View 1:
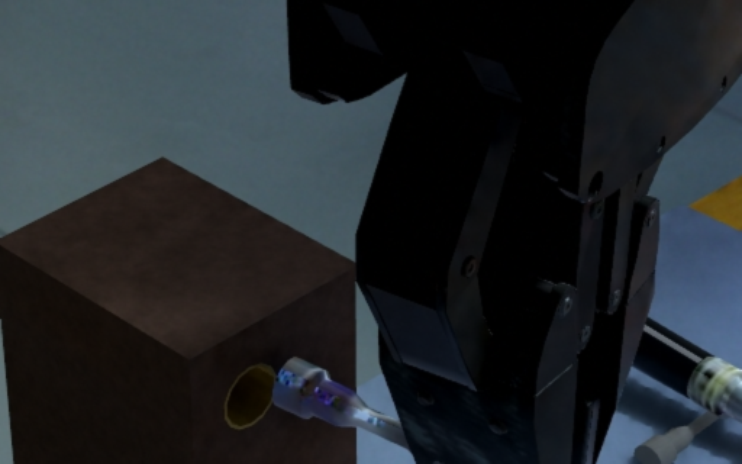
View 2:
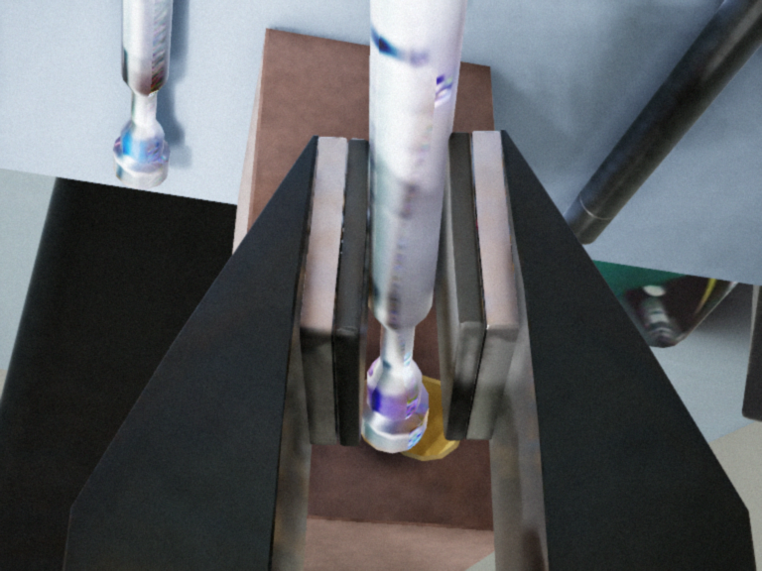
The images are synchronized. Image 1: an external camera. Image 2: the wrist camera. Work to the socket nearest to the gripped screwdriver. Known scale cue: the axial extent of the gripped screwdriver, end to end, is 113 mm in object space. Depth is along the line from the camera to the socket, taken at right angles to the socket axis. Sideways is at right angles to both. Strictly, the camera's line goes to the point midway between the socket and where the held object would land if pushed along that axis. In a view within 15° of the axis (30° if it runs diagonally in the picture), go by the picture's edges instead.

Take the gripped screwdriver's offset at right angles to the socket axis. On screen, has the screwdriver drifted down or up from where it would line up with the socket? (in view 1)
Up

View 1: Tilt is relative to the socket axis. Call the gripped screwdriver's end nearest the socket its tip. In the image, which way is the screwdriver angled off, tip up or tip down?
Tip down

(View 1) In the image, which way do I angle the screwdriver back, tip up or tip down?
Tip up

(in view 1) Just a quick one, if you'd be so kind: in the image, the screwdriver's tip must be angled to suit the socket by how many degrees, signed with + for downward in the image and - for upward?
-6.0°

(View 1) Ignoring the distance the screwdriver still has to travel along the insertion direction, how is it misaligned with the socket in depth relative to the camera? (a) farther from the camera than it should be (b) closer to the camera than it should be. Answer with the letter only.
a

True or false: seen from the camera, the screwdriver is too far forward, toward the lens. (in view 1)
False

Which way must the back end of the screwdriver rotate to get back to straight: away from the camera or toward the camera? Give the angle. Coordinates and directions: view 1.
Toward the camera, 11.8°
